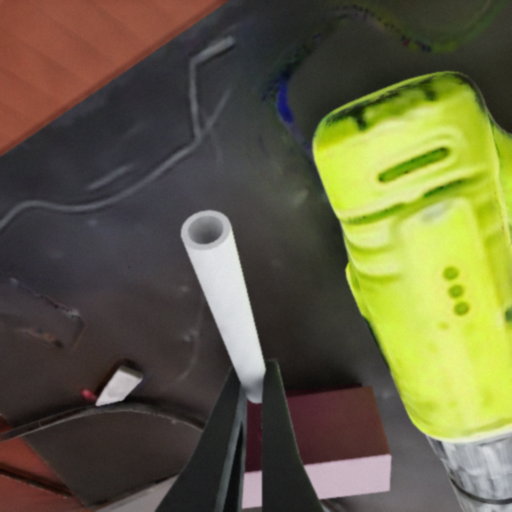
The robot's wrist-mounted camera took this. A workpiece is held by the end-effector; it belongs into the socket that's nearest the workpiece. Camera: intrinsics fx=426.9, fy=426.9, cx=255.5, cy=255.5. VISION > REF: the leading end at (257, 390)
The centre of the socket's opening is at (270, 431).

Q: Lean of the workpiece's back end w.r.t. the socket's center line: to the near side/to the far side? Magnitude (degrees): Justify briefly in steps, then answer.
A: Leading end at (257, 390)
50 mm back along its center line: (233, 315)
If it were straight, that would be at (217, 274)
The difference has a component of 39.3 px to the near side
At about 3.22 px/mm, that's 39.3 / 3.22 = 12.2 mm
Its back end leans asin(12.2 / 50) = 14° that way, so its leading end points to the far side
Final answer: Near side, 14°

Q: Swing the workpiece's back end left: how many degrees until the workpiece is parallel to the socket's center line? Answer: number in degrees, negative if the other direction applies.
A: 0
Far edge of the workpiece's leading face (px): (253, 378)
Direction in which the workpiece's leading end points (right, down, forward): [0.10, 0.57, 0.82]
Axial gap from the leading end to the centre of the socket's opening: 26.0 mm
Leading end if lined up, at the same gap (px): (257, 391)
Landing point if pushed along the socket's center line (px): (271, 430)
